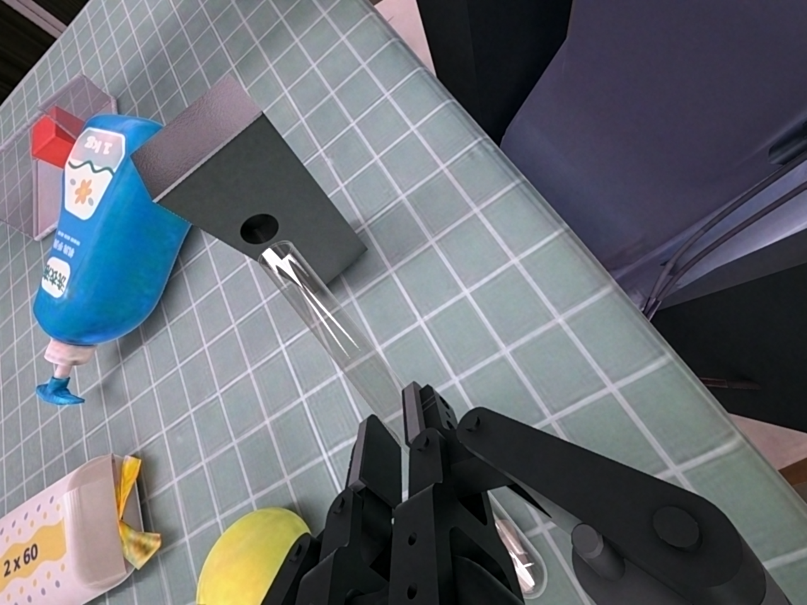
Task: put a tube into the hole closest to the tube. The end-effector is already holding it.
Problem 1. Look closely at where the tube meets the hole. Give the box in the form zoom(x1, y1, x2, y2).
zoom(210, 140, 420, 350)
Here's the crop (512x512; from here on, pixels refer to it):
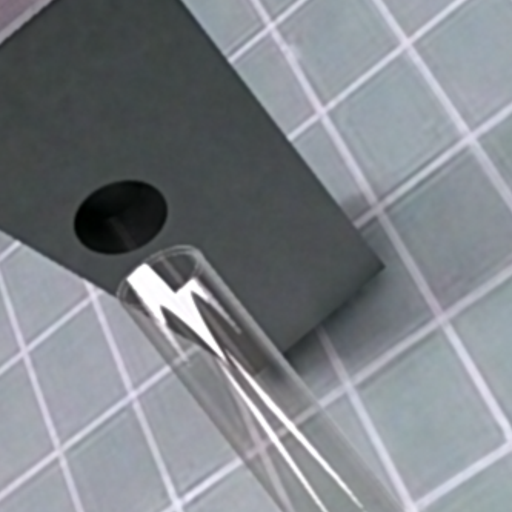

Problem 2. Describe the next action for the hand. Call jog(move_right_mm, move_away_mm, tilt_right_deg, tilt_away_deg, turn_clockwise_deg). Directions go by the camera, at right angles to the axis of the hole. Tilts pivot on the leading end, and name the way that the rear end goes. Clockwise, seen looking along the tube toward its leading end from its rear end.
jog(0.4, 3.5, -4, -14, 0)

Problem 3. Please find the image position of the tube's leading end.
(160, 277)

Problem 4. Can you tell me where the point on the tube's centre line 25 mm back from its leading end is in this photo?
(232, 368)

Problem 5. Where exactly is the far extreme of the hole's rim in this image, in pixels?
(141, 247)

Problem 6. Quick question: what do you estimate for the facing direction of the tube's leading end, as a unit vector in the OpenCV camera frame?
[-0.63, -0.77, 0.10]

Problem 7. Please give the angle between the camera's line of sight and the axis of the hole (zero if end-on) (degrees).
44

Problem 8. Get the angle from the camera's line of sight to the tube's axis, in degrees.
63

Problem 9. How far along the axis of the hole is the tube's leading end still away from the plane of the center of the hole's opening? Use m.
0.0225 m

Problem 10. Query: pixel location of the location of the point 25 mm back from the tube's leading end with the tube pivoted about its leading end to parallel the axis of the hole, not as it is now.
(217, 361)

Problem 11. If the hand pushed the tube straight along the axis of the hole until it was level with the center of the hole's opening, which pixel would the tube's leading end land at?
(114, 209)

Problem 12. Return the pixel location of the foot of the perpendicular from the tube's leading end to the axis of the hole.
(168, 285)

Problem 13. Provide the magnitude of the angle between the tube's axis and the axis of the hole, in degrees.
15
